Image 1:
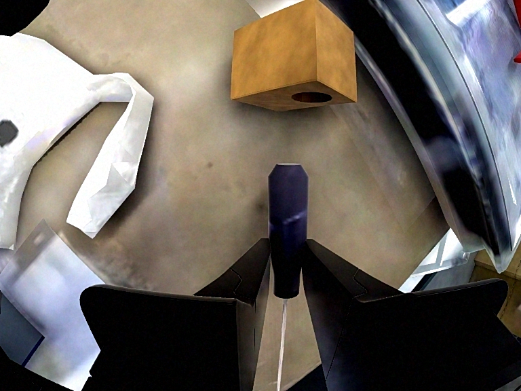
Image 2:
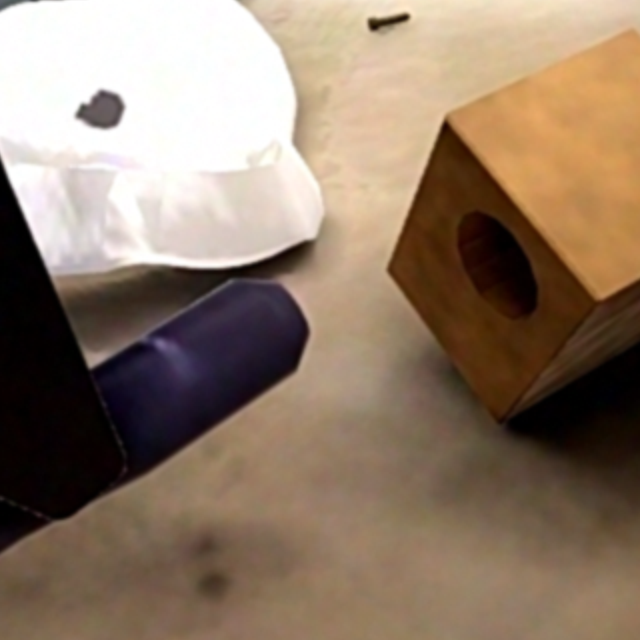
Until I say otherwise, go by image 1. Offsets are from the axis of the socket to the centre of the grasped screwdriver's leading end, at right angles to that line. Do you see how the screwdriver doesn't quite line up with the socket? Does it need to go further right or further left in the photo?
It needs to go further right.
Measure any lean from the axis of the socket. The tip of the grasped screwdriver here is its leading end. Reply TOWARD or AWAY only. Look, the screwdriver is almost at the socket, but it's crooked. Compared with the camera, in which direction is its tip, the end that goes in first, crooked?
TOWARD
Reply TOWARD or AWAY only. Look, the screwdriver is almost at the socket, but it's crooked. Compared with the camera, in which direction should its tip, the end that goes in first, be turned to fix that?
AWAY
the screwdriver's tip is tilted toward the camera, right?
yes
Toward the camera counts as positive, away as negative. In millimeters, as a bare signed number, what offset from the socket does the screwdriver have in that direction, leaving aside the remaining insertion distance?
5.4
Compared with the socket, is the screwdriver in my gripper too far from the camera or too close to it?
It's too close to the camera.
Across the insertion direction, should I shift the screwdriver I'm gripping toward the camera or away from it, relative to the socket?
I should shift it away from the camera.
